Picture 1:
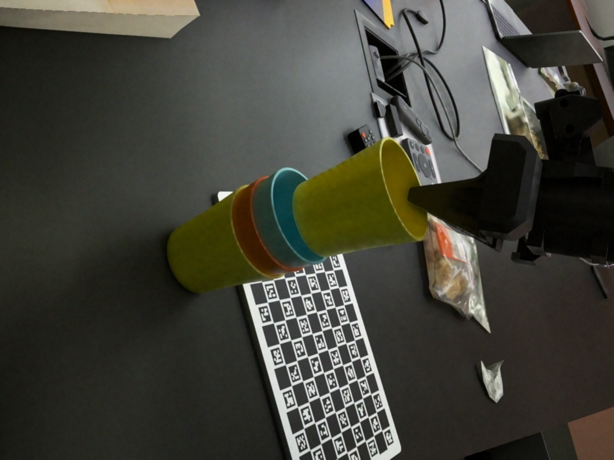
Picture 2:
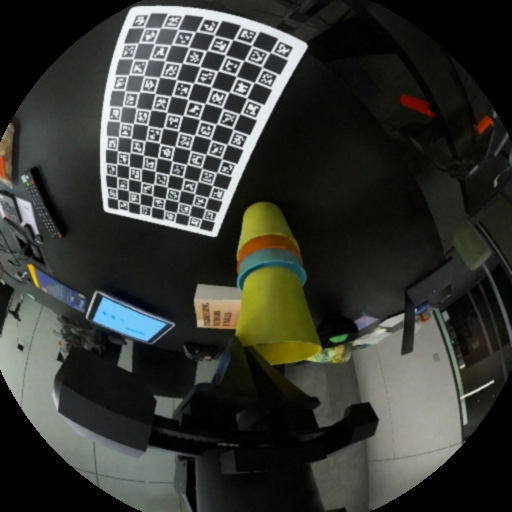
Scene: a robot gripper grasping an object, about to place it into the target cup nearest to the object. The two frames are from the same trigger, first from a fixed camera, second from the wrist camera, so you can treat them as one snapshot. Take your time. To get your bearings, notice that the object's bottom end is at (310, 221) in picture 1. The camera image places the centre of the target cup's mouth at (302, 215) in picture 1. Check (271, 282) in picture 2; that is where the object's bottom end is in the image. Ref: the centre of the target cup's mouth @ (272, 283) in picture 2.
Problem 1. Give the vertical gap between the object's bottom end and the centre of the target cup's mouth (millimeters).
3.2 mm

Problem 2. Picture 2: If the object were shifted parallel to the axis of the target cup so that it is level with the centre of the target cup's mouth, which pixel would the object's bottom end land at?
(271, 279)

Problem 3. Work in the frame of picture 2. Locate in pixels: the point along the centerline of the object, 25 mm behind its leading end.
(273, 302)

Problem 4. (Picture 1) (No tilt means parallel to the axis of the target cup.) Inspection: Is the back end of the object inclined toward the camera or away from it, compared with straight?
The back end is inclined 3° away from the camera.

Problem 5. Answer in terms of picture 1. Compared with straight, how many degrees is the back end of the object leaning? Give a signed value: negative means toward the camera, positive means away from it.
+3°

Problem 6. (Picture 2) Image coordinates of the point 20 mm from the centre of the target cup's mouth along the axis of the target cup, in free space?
(274, 298)

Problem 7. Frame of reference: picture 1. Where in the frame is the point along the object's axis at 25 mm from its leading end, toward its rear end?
(339, 211)

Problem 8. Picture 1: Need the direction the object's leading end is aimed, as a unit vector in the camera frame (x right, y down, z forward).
[-0.85, 0.29, 0.44]

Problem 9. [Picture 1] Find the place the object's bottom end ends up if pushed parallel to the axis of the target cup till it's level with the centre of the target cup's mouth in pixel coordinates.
(307, 222)

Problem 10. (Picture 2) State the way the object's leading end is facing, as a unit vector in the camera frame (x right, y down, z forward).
[-0.01, -0.72, 0.69]

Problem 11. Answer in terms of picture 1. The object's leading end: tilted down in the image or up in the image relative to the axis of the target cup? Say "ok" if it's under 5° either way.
ok

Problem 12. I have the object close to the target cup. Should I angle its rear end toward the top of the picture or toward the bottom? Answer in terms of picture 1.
Top

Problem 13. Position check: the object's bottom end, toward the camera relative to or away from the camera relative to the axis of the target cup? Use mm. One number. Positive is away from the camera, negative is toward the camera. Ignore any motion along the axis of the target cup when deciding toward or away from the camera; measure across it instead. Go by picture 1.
2.8

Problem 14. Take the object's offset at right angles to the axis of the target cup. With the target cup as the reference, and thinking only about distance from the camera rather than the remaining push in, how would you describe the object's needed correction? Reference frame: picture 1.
Closer to the camera

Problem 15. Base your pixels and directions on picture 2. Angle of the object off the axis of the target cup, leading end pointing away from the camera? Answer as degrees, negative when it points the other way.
3

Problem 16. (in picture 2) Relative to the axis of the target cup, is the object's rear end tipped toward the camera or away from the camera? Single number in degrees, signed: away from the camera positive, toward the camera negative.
-3
